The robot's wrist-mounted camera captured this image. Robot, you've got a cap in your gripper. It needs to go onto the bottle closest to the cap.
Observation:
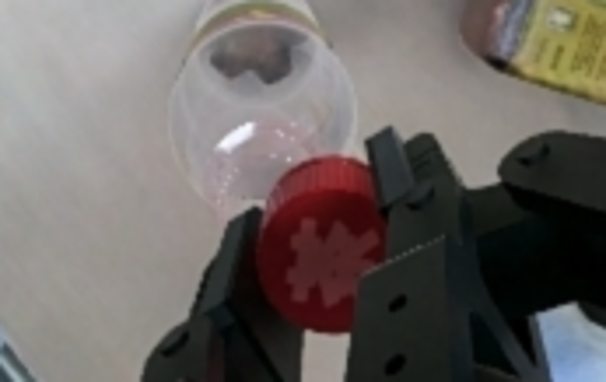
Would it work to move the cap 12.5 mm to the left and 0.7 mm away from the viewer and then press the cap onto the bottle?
Not yet. Tilt the cap's back end 7° to the right, pivoting on its leading end. Then make that move, and push it straight on.
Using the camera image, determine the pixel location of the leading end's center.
(333, 223)
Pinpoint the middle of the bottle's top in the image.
(271, 209)
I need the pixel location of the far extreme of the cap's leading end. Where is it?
(344, 290)
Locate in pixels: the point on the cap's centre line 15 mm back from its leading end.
(333, 261)
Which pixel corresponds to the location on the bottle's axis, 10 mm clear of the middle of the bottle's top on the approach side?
(273, 230)
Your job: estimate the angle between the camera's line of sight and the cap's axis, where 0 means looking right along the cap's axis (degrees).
26°
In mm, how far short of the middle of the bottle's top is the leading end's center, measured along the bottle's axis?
14.0 mm
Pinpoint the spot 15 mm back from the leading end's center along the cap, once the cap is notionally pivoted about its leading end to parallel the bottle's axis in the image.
(343, 261)
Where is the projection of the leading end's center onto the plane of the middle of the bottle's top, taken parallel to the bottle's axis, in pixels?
(325, 194)
